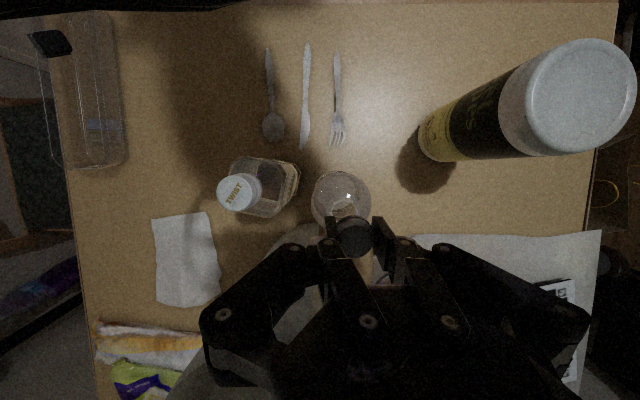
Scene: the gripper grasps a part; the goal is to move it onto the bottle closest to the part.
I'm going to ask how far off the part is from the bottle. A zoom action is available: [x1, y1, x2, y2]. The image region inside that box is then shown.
[300, 170, 400, 270]
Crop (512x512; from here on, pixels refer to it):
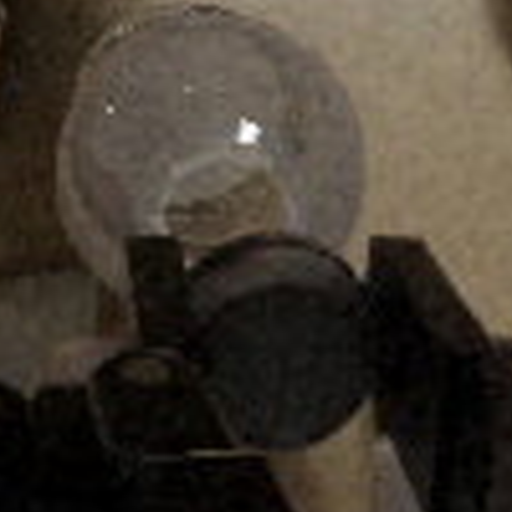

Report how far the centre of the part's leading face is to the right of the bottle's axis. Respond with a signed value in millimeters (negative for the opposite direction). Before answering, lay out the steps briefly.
Leading end at (267, 330), bottle at (226, 218)
Gap along the axis ≈ 39.0 mm
Pushed straight on, it lands at (241, 267)
Its miss has a component of 16.1 px to the right
Scale that way ≈ 5.84 px/mm
Offset = 16.1 / 5.84 = 2.8 mm
Answer: 2.8

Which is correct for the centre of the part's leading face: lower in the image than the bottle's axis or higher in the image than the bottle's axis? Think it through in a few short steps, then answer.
Leading end at (267, 330), bottle at (226, 218)
Gap along the axis ≈ 39.0 mm
Pushed straight on, it lands at (241, 267)
Its miss has a component of 48.5 px toward the bottom of the picture
Scale that way ≈ 5.72 px/mm
Offset = 48.5 / 5.72 = 8.5 mm
Answer: Lower

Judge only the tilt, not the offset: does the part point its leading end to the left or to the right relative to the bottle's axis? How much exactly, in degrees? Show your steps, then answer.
Leading end at (267, 330)
10 mm back along its center line: (280, 364)
If it were straight, that would be at (276, 351)
The difference has a component of 4.4 px to the right
At about 7.56 px/mm, that's 4.4 / 7.56 = 0.6 mm
Its tail end leans asin(0.6 / 10) = 3° that way, so its leading end points to the left
Answer: Left, 3°

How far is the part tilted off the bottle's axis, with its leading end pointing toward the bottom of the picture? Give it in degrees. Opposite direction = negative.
-10

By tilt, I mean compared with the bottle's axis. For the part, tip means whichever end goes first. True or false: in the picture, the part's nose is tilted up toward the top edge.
True
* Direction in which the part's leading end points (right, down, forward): [-0.04, -0.31, 0.95]
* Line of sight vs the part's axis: 28°
